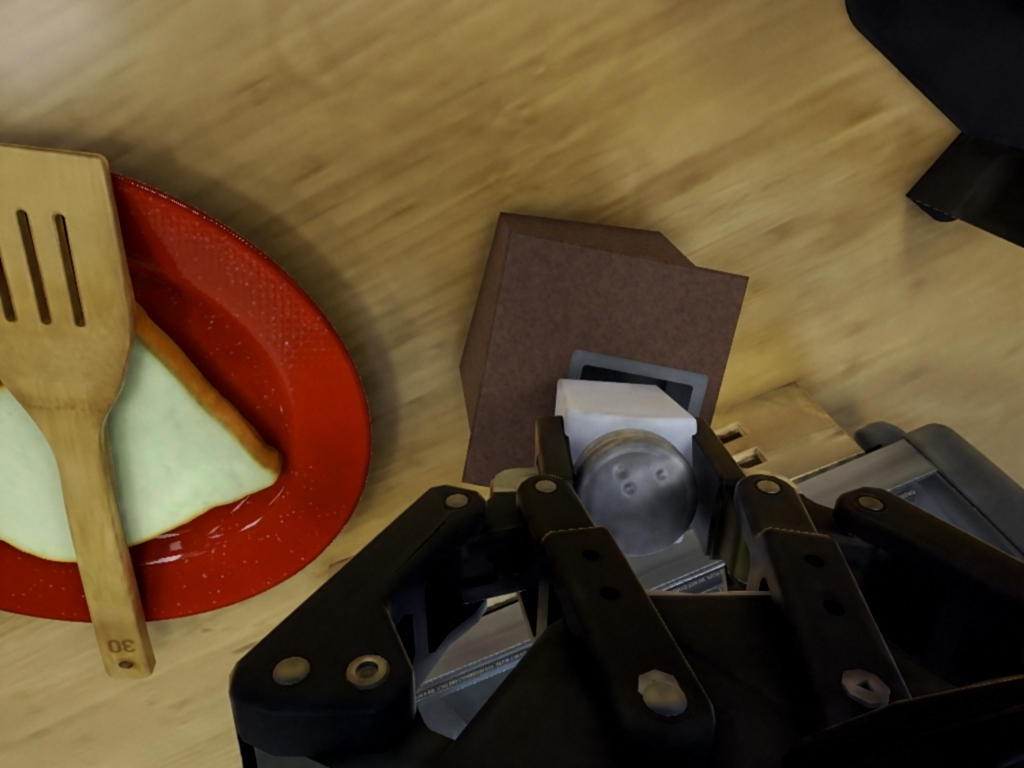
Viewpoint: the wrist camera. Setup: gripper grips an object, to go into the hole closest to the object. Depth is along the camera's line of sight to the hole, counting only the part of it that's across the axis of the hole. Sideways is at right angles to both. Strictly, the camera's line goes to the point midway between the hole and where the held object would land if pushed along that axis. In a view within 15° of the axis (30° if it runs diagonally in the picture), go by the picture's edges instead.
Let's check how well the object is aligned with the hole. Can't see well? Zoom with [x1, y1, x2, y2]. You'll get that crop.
[420, 290, 750, 620]
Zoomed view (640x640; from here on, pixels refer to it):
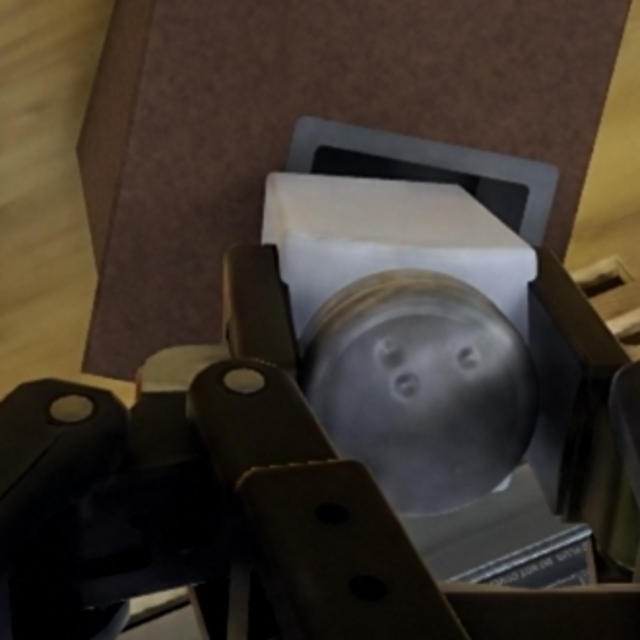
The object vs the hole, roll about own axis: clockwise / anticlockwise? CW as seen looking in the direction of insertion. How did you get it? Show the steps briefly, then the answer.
Across its leading end, its midline runs from [259, 266] to [451, 280]
Matched to the hole, that would run from [261, 255] to [449, 292]
So it's rolled about 7° anticlockwise
Answer: Anticlockwise
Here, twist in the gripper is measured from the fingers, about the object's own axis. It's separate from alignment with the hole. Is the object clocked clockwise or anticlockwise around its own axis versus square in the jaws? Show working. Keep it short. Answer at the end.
Across its leading end, its midline runs from [259, 266] to [451, 280]
Square in the fingers, that would run from [259, 270] to [451, 276]
So it's rolled about 2° clockwise
Answer: Clockwise
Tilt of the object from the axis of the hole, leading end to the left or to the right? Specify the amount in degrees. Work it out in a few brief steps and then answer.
Leading end at [355, 273]
50 mm back along its center line: [397, 363]
If it were straight, that would be at [401, 364]
The difference has a component of 3.1 px to the left
At about 7.39 px/mm, that's 3.1 / 7.39 = 0.4 mm
Its tail end leans asin(0.4 / 50) = 0° that way
Answer: 0 degrees
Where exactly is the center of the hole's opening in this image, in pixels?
[399, 270]
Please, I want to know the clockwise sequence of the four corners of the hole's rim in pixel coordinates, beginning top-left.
[316, 143], [531, 185], [478, 394], [270, 353]
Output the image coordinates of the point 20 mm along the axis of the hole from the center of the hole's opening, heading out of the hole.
[419, 301]
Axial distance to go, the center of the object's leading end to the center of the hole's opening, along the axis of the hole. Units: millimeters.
2.0 mm
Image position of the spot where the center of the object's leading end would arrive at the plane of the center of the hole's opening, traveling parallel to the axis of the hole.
[353, 270]
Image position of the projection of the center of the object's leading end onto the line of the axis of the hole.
[400, 273]
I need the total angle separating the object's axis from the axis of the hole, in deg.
1
